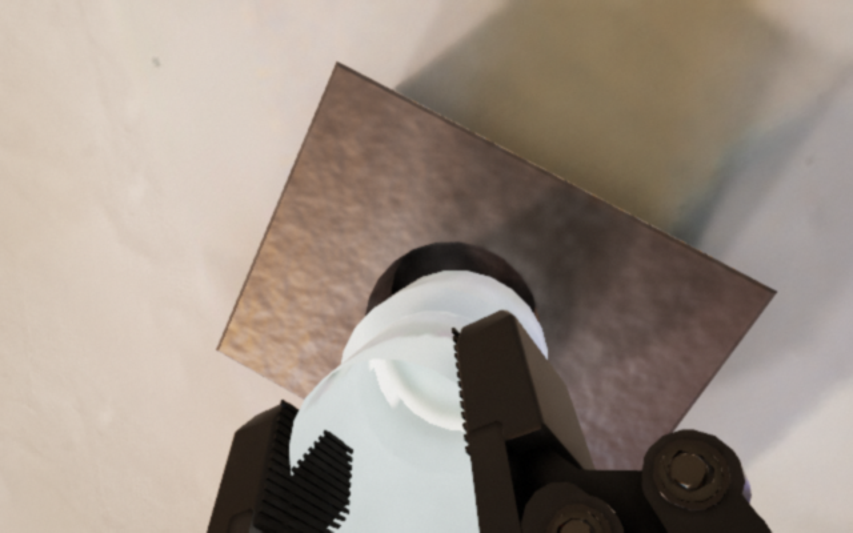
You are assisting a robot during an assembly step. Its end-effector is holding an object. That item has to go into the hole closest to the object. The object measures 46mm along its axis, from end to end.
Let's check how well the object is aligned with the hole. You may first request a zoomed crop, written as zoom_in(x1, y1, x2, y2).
zoom_in(270, 140, 650, 520)
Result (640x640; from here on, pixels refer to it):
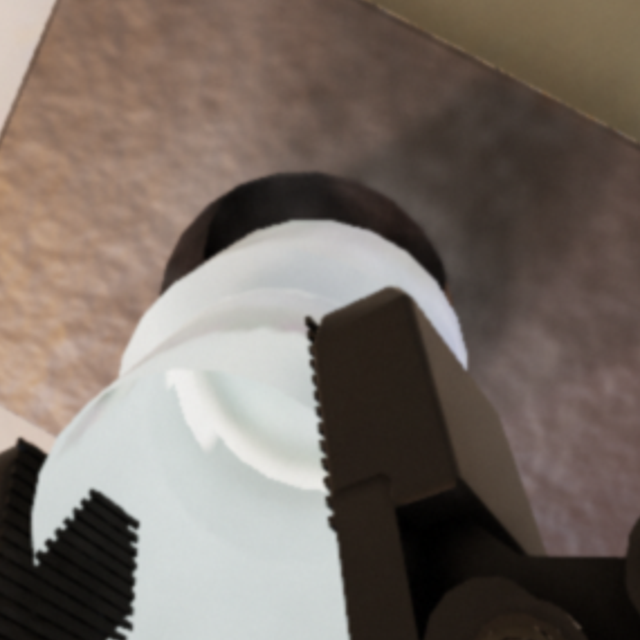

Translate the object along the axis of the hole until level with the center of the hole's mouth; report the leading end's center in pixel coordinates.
(320, 351)

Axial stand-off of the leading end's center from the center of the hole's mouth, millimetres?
5 mm

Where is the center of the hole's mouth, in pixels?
(301, 322)

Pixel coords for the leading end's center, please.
(316, 365)

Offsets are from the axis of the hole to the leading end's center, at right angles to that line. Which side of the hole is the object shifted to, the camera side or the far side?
The far side, 3 mm.

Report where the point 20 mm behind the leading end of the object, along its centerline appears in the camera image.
(280, 429)

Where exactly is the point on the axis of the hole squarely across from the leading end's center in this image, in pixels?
(296, 334)

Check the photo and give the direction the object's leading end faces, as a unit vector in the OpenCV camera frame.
[0.25, -0.17, 0.95]

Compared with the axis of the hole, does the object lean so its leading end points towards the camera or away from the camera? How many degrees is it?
1° away

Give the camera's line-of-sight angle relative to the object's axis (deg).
22

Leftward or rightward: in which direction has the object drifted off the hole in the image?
Rightward
